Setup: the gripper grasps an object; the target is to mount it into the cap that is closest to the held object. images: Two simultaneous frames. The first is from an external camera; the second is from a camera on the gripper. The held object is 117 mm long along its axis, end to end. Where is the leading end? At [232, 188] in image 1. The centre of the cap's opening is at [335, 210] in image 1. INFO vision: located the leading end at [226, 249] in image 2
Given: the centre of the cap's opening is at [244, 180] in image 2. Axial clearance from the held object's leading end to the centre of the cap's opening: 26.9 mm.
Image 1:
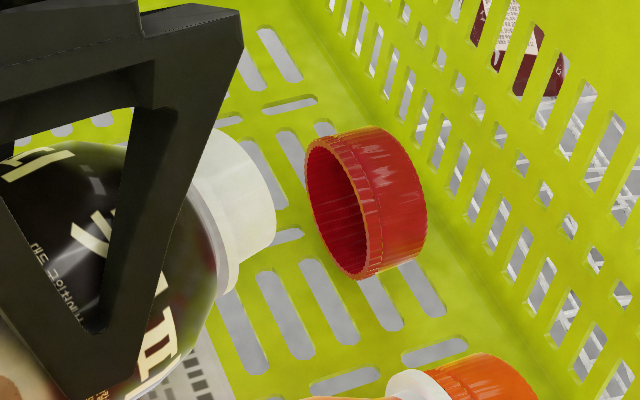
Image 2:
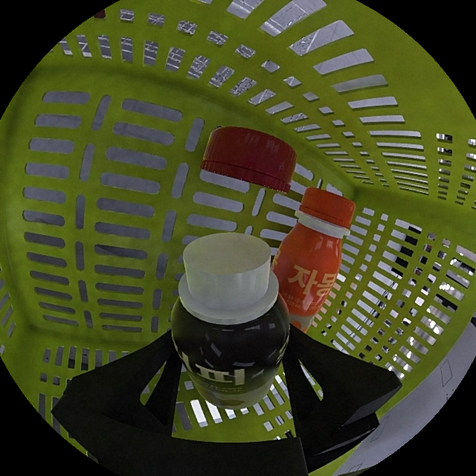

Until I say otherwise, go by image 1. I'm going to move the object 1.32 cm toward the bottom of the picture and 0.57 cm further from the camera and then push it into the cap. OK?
No. Tilt the object's tail end 12 degrees toward the top of the picture and 12 degrees further from the camera, pivoting on its leading end. Then make that move, and push it straight in.
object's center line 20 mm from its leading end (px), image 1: [168, 225]
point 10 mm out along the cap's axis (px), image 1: [301, 221]
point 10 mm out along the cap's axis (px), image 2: [238, 202]
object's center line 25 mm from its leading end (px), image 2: [228, 297]
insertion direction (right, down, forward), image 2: [0.26, -0.92, -0.29]
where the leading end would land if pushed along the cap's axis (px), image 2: [246, 180]
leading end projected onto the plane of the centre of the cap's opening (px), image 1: [327, 160]
